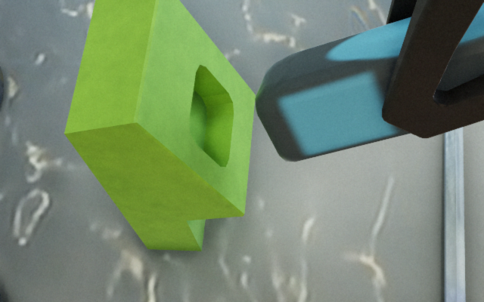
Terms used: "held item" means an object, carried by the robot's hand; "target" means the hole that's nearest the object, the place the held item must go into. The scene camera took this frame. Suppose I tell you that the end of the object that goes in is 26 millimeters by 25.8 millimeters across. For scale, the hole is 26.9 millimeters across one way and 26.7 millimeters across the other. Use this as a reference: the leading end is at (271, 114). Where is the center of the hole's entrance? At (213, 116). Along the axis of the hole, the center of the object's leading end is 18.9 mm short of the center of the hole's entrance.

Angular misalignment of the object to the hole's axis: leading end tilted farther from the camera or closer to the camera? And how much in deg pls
0.9° farther

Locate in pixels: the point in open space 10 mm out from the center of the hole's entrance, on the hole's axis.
(242, 112)

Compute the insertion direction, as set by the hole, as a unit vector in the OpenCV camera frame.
[-0.90, 0.11, 0.41]

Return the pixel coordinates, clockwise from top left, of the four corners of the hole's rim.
(197, 57), (235, 100), (227, 173), (186, 135)

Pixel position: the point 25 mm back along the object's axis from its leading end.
(349, 92)

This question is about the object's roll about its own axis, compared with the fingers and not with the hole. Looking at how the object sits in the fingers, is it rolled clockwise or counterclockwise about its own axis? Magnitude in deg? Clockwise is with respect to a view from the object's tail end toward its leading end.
11.5° clockwise

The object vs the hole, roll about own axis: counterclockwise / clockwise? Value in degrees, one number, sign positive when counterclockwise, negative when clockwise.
-27.1

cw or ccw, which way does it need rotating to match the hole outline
ccw

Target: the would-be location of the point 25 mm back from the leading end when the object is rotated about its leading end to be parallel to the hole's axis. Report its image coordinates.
(351, 102)

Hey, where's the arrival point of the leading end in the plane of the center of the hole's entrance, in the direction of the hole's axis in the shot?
(215, 122)

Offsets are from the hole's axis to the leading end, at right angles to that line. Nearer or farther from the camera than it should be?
farther

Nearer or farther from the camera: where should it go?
nearer

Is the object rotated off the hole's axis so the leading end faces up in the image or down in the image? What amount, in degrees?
6.6° down

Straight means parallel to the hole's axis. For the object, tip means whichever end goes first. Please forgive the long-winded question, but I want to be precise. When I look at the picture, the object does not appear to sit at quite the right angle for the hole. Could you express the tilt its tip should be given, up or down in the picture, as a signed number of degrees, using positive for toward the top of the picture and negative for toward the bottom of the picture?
+6.6°

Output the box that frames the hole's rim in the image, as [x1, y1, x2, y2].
[186, 57, 235, 173]

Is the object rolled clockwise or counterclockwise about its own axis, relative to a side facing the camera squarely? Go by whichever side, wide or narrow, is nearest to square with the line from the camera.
Counterclockwise
